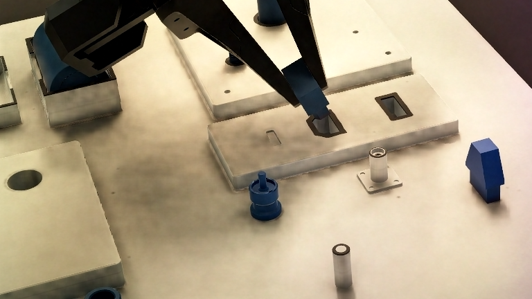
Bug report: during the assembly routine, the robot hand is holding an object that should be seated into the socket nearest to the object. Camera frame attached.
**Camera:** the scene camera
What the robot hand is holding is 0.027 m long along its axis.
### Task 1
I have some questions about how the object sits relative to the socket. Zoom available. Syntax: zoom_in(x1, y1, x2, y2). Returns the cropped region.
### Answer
zoom_in(250, 20, 390, 160)
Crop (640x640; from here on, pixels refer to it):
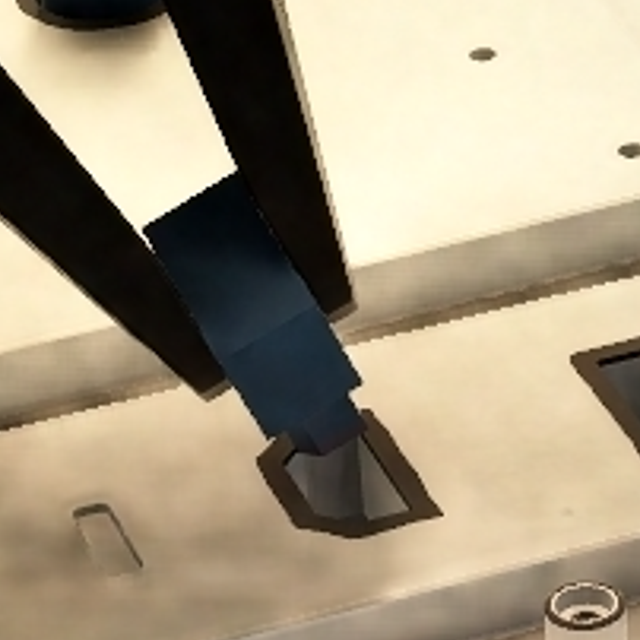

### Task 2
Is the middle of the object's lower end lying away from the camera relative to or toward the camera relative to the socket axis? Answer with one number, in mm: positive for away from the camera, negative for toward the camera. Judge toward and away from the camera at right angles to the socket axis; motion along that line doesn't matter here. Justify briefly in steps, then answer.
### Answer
Bottom at (307, 395), socket at (341, 477)
Gap along the axis ≈ 9.6 mm
Pushed straight in, it lands at (313, 468)
Its miss has a component of 11.0 px away from the camera
Scale that way ≈ 5.02 px/mm
Offset = 11.0 / 5.02 = 2.2 mm
=> 2.2

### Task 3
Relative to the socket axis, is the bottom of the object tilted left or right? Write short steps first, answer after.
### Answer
Bottom at (307, 395)
20 mm back along its center line: (248, 299)
If it were straight, that would be at (294, 237)
The difference has a component of 50.3 px left
At about 9.41 px/mm, that's 50.3 / 9.41 = 5.3 mm
Its back end leans asin(5.3 / 20) = 15° that way, so its bottom points right
=> Right

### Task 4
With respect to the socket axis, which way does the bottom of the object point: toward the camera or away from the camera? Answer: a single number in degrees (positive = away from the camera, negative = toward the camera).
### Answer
24

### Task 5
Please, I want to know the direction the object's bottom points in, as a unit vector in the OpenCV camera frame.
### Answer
[0.34, 0.48, 0.81]
